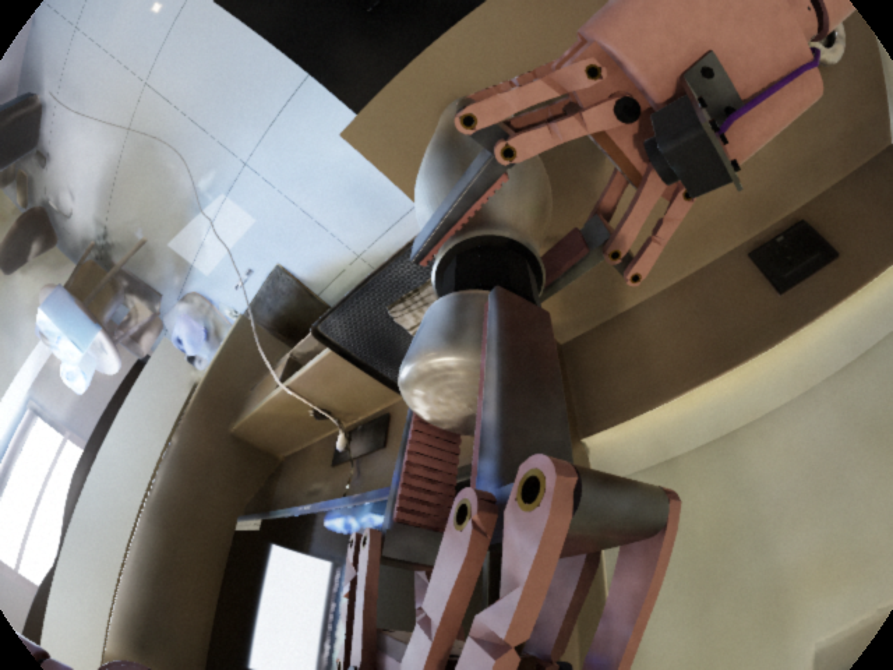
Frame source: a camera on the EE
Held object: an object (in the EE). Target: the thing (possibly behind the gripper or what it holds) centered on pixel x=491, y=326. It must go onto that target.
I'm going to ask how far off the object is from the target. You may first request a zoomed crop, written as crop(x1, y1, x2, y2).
crop(370, 220, 620, 470)
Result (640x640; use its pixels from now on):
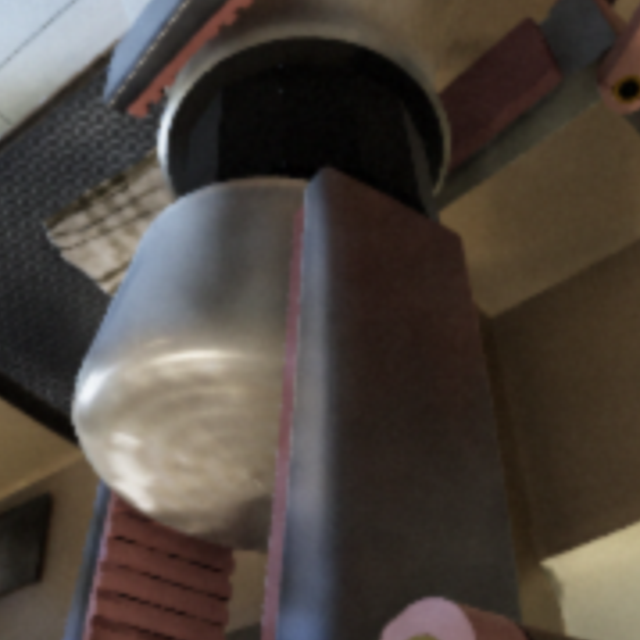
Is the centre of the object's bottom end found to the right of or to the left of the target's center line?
left
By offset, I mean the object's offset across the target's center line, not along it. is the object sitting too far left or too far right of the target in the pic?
too far left
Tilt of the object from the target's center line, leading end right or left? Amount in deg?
right, 8.6°
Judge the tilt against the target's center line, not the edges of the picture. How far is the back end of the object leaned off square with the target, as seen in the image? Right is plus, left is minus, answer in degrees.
-8.6°
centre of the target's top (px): x=310, y=271
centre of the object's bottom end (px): x=285, y=299
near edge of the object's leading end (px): x=279, y=174
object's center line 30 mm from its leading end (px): x=250, y=472
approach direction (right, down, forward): [0.06, -0.71, 0.70]
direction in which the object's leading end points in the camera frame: [0.20, -0.70, 0.68]
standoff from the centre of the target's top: 6 mm
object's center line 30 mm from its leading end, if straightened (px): x=287, y=475
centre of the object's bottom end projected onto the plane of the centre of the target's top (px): x=285, y=270
